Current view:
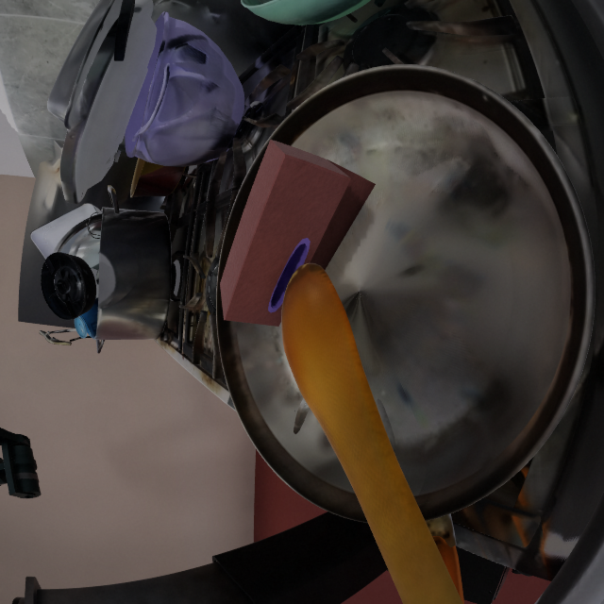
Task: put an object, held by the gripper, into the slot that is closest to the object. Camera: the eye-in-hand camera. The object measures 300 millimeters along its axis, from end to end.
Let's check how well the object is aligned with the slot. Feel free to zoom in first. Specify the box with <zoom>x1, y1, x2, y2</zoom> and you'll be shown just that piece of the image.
<zoom>130, 160, 500, 530</zoom>
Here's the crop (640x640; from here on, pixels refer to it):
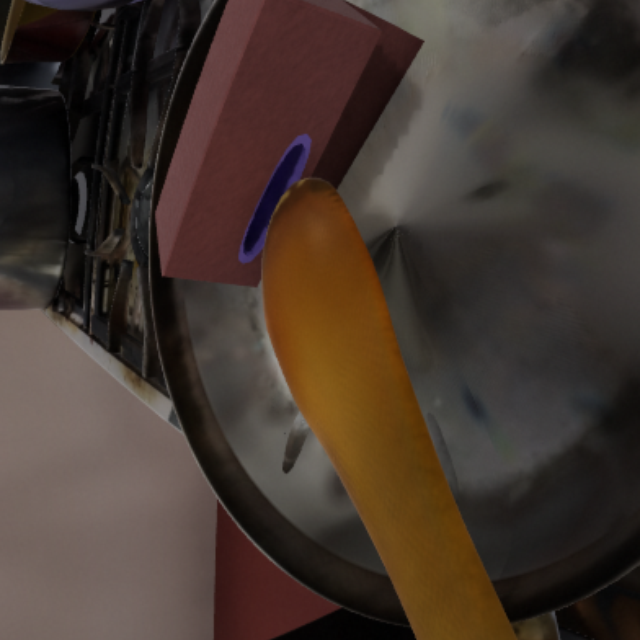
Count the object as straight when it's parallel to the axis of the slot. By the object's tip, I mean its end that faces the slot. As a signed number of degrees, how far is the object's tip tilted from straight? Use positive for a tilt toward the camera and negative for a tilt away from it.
-8.0°
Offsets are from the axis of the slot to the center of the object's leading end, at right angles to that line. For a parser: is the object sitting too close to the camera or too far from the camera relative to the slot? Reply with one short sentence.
It is too far from the camera.
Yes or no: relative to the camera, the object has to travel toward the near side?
Yes
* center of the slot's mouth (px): (273, 203)
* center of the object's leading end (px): (276, 214)
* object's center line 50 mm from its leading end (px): (325, 325)
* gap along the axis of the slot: 3.2 mm
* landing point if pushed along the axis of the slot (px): (274, 208)
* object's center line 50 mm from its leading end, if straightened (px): (328, 345)
